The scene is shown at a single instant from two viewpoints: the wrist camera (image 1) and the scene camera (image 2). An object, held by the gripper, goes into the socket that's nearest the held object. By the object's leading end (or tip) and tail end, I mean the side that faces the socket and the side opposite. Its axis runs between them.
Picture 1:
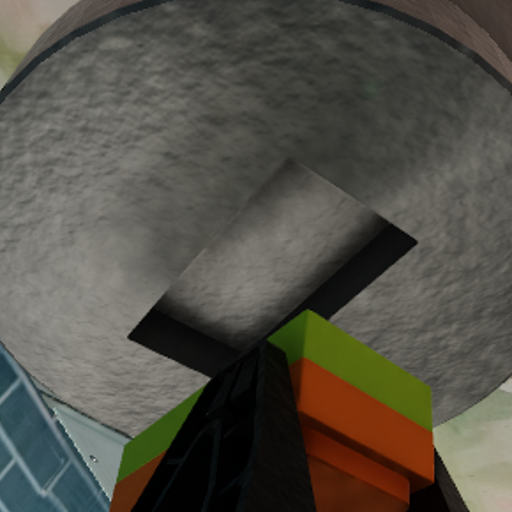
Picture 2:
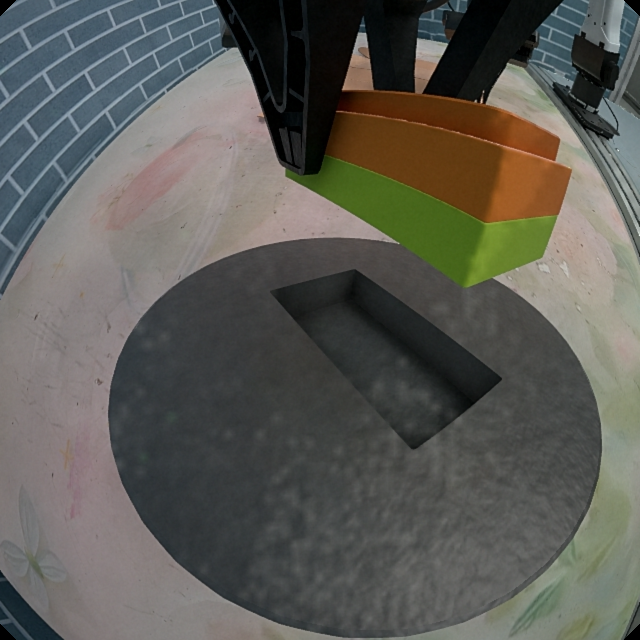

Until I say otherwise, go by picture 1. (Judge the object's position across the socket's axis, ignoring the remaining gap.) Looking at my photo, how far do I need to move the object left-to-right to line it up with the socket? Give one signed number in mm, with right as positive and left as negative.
-1.8 mm

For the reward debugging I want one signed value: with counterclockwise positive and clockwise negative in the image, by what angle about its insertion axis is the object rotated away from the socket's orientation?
-2°

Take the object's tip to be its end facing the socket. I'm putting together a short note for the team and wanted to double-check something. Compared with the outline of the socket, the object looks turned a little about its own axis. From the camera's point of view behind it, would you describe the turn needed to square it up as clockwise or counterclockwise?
Counterclockwise

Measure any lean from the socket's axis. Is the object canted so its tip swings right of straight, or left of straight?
Right

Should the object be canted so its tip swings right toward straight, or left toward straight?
Left

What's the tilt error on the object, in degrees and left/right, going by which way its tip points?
4° right

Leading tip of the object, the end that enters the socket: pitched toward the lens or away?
Toward the lens

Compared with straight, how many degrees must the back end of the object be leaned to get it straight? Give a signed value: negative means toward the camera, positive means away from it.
-2°
